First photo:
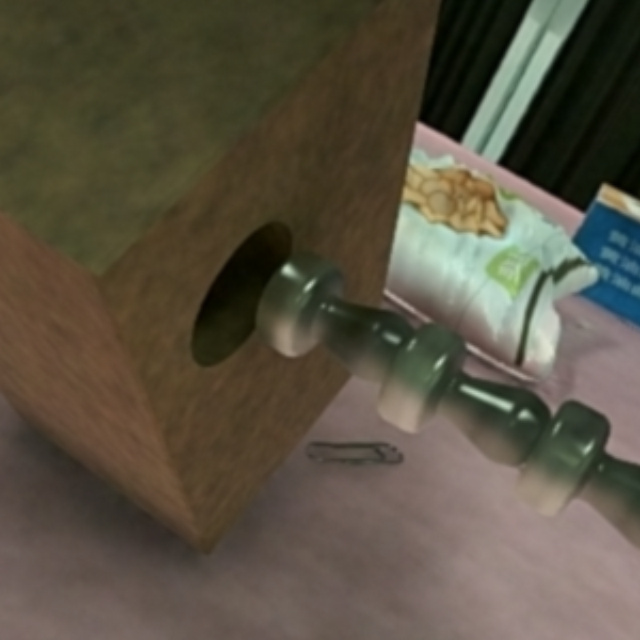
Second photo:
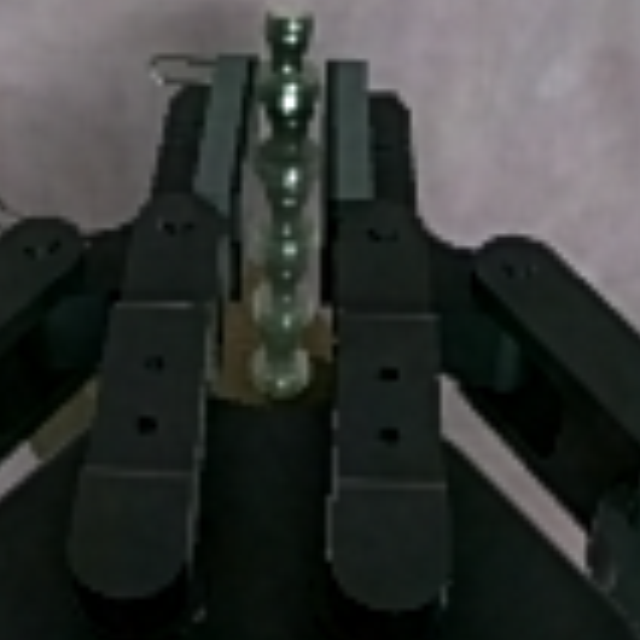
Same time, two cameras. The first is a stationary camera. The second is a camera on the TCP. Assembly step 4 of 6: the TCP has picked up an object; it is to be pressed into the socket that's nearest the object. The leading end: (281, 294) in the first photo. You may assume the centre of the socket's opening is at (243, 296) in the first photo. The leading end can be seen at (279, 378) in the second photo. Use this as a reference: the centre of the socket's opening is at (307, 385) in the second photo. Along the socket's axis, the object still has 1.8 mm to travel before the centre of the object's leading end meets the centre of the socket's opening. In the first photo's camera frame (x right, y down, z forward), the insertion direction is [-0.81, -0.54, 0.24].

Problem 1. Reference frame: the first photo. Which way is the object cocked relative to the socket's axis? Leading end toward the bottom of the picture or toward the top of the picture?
Down
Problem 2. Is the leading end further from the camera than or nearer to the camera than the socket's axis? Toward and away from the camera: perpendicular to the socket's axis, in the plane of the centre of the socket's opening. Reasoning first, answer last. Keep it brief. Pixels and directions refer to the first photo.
The first photo: leading end at (281, 294), socket at (243, 296)
The second photo: leading end at (279, 378), socket at (307, 385)
Let g be the gap along the axis, d the offset away from the first photo's camera, and s the offset downward in the first photo
s ≈ -2.4 mm
In the first photo it looks 3.5 mm out along the axis: 0.92 g + 0.39 d + 0.01 s = 3.5
In the second photo it looks -5.4 mm across the axis (right is positive): -0.91 d + 0.42 s = -5.4
Solving: g = 1.8 mm, d = 4.8 mm
Final answer: Further
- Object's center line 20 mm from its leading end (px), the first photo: (435, 377)
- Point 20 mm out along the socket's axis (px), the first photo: (398, 394)
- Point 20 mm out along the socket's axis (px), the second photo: (308, 304)
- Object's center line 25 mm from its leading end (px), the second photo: (281, 281)
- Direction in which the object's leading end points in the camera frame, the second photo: [-0.05, 0.86, 0.51]
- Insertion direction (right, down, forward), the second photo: [-0.03, 0.89, 0.46]
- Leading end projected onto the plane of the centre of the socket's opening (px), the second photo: (279, 385)
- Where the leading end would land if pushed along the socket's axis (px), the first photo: (269, 286)
